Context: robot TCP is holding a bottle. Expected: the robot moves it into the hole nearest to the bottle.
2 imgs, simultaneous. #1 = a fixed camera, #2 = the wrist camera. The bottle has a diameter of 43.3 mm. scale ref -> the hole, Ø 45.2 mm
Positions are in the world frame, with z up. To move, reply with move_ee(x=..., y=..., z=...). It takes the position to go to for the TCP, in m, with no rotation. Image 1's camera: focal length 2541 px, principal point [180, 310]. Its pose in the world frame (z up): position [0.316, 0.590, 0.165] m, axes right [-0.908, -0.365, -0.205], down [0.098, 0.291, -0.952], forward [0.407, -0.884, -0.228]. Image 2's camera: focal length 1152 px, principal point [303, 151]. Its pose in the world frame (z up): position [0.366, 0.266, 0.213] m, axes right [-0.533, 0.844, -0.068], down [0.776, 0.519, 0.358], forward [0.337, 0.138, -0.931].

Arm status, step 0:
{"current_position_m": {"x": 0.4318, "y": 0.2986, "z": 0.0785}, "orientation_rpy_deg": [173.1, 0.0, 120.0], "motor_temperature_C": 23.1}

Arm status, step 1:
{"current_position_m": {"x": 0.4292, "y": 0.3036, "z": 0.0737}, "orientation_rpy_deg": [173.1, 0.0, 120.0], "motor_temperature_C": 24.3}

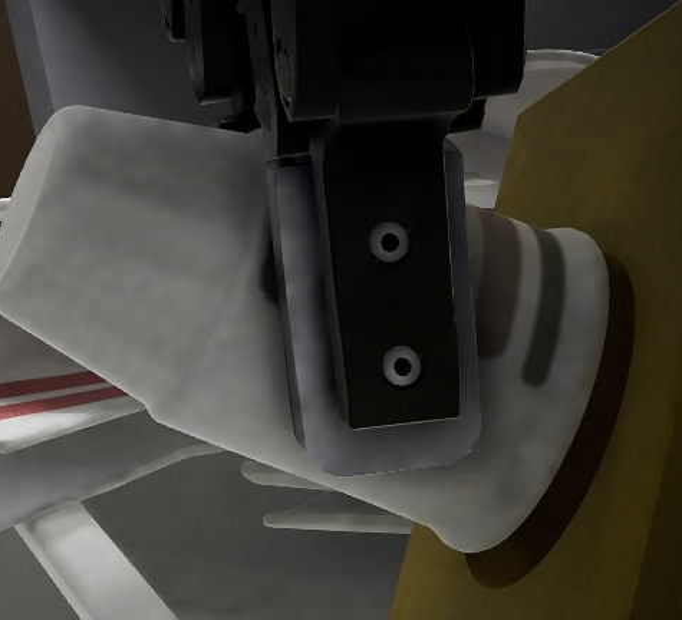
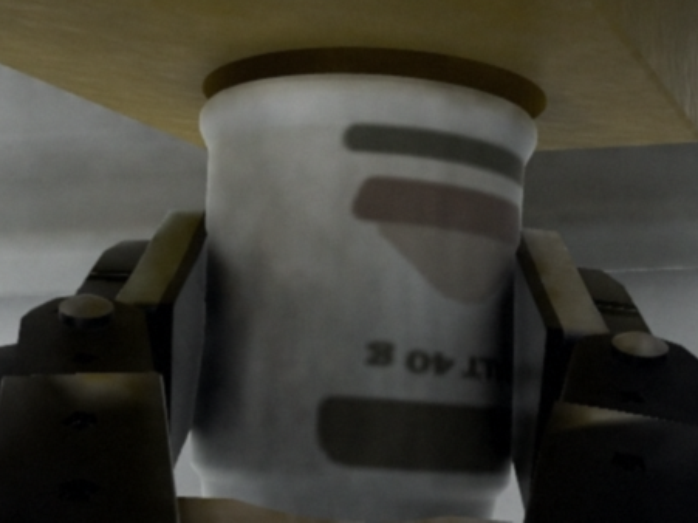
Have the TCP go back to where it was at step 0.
move_ee(x=0.4318, y=0.2986, z=0.0785)

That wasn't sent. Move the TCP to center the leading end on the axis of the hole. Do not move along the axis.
move_ee(x=0.4300, y=0.3047, z=0.0719)
